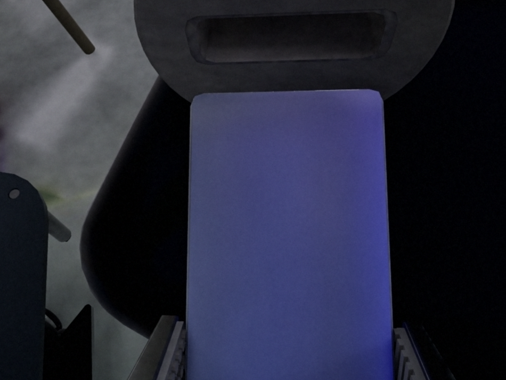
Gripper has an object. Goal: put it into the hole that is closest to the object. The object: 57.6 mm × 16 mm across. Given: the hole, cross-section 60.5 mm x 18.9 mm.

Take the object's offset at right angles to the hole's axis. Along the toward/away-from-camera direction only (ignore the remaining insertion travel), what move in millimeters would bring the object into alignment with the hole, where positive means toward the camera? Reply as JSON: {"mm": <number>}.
{"mm": 2.3}
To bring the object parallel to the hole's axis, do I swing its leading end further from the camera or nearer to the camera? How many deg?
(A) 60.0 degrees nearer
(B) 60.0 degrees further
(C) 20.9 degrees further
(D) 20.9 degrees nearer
C
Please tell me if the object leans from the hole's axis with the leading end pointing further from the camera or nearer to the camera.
nearer
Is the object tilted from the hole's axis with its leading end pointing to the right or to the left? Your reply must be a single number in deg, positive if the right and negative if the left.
0.6
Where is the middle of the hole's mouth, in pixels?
(288, 39)
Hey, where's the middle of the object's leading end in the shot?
(284, 95)
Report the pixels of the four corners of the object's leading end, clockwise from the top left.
(192, 90), (381, 85), (370, 101), (200, 104)
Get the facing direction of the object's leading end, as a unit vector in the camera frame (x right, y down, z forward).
[0.00, -0.99, 0.13]
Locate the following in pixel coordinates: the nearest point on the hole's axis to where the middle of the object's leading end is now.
(290, 90)
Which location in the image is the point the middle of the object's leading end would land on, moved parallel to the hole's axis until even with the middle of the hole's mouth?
(283, 44)
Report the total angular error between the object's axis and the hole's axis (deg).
20.9 degrees
